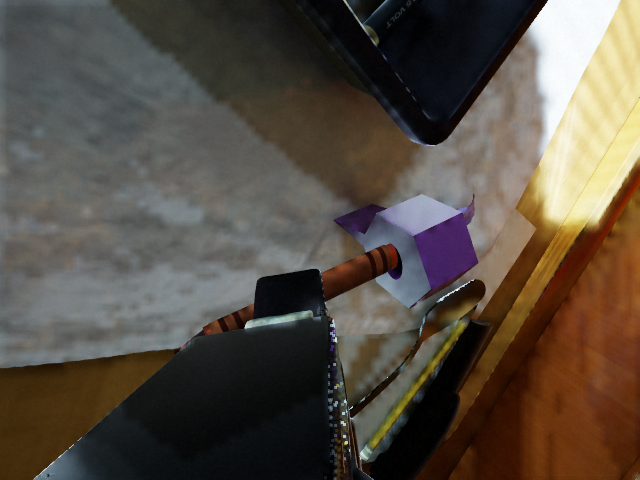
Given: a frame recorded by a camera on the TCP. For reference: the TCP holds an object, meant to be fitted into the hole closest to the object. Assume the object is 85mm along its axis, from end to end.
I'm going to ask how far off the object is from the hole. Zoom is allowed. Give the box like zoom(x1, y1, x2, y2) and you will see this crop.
zoom(300, 160, 470, 330)
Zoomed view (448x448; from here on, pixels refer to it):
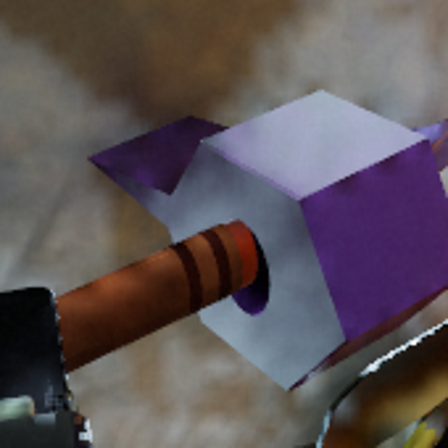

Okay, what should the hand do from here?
Swing the object's back end 6.8 deg towards the camera, pivoting on its leading end. Shift the object 2.5 mm down in the image and 11.9 mm away from the camera. Then slide it straight in.
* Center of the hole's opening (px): [244, 269]
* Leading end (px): [245, 250]
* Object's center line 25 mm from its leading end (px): [98, 319]
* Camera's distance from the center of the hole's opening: 15.0 cm
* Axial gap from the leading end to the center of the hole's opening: 5.8 mm
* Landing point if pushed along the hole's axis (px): [274, 236]
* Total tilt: 6.9 deg
